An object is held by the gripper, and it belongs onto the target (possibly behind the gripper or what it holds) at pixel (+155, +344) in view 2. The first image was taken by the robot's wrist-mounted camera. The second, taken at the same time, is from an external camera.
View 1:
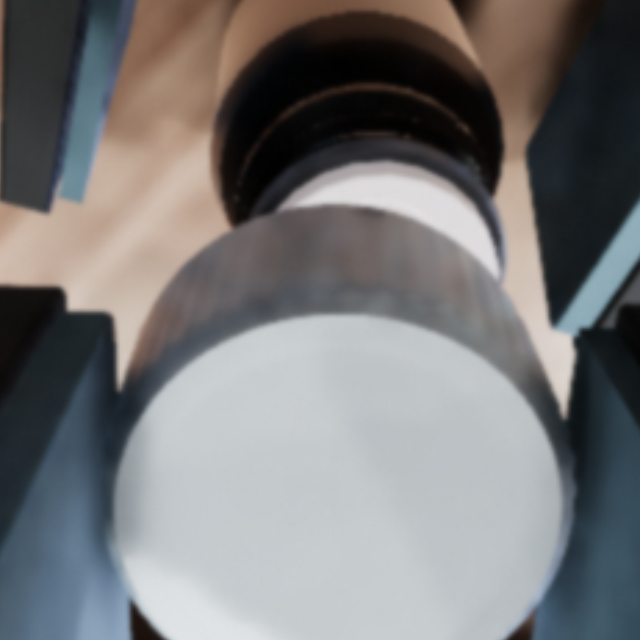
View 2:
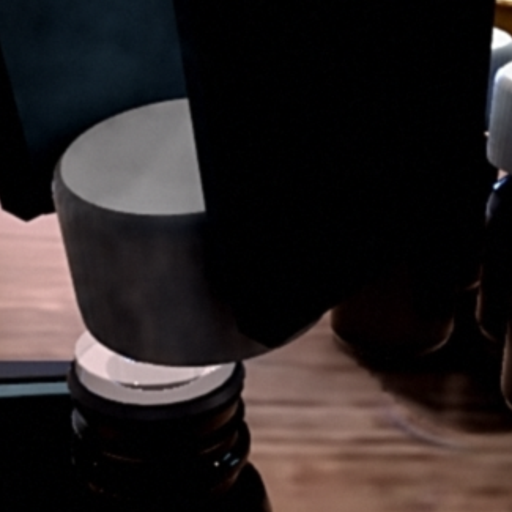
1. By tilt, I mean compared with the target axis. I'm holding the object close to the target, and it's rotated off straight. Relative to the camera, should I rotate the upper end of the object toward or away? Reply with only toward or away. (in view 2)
away
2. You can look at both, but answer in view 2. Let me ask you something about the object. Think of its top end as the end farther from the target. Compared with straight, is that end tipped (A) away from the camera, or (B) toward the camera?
B
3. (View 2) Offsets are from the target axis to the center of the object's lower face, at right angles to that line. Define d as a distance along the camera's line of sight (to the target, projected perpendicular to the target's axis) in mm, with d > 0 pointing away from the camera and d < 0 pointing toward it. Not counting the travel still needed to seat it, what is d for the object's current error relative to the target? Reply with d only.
1.1
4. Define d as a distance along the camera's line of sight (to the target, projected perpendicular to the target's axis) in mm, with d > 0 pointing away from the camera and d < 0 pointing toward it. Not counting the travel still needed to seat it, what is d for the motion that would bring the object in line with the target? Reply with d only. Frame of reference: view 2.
-1.1
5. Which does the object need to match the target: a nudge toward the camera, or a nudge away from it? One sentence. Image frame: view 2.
It needs a nudge toward the camera.
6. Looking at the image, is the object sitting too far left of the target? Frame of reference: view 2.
No
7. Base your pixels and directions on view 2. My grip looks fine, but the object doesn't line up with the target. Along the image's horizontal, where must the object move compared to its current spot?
To the left of it.
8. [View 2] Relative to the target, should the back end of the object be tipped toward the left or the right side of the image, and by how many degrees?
Toward the right side, 6 degrees
